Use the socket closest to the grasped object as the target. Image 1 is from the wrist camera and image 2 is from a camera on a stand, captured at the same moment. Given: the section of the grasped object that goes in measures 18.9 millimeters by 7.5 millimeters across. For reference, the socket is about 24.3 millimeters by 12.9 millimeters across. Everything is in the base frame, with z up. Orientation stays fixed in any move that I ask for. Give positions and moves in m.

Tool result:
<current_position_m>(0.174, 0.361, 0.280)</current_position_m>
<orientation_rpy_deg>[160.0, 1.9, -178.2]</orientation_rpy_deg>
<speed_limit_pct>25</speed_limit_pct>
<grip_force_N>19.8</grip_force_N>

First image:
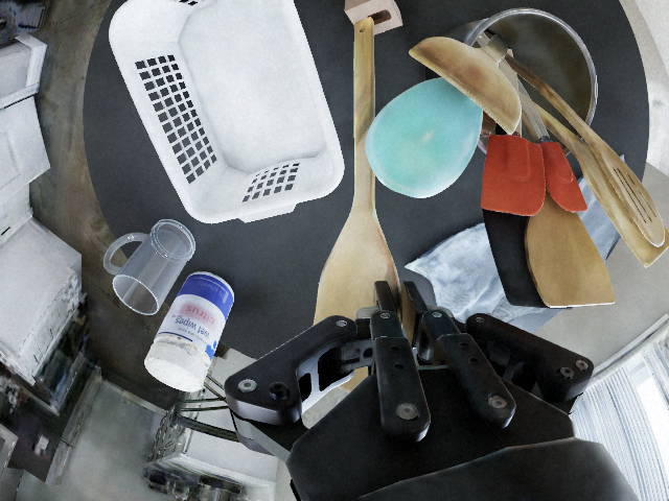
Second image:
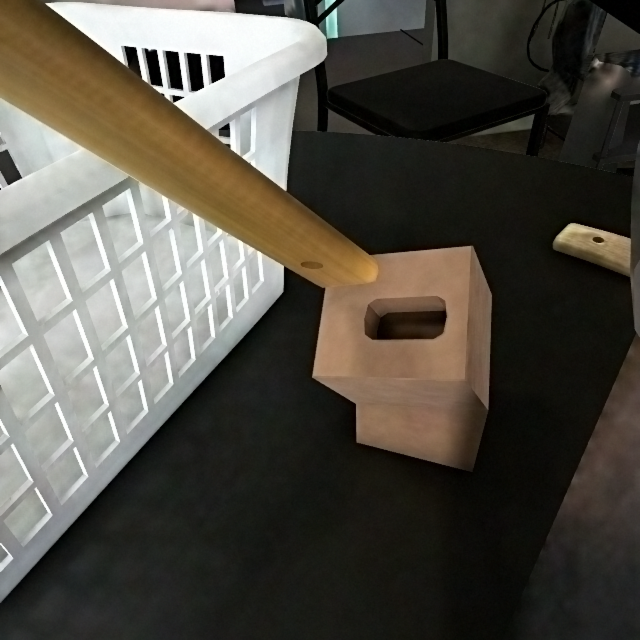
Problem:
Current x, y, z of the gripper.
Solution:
(0.174, 0.361, 0.280)
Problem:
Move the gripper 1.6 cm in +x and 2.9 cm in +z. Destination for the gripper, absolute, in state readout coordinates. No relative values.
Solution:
(0.190, 0.361, 0.309)
